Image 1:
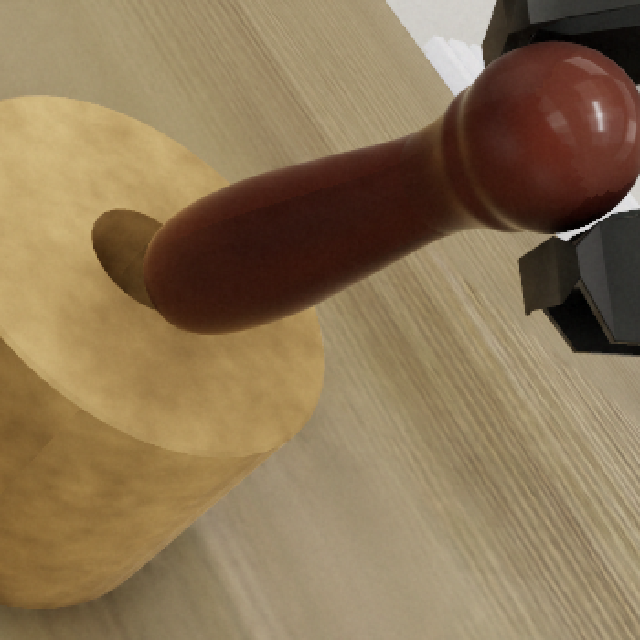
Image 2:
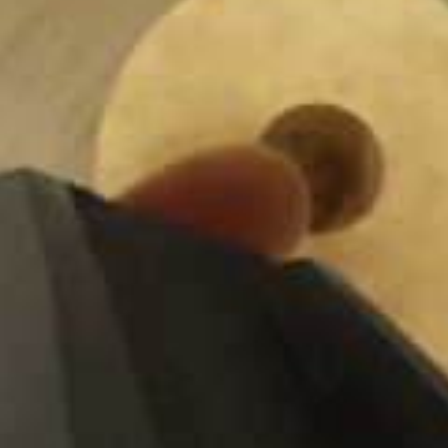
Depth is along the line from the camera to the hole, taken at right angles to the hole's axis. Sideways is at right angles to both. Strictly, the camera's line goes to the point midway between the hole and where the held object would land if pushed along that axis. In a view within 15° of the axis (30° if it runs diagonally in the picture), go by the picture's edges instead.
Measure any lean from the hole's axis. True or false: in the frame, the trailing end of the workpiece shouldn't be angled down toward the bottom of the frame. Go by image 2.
True
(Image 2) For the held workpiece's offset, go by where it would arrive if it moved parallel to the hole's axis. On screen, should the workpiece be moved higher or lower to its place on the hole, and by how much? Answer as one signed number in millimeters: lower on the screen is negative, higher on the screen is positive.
+5.9 mm
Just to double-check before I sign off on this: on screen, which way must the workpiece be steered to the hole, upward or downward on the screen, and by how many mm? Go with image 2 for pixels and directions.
Upward, 5.9 mm
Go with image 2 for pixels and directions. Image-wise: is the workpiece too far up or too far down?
Too far down
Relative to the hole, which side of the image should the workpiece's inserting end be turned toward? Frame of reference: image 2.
Left
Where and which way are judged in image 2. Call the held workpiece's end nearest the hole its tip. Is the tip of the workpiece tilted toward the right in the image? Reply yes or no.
yes
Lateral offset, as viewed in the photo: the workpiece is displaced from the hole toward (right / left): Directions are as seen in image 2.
Left
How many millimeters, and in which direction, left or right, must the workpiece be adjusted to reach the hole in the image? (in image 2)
10.5 mm, right
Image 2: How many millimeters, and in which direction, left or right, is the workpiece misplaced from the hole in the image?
10.5 mm, left
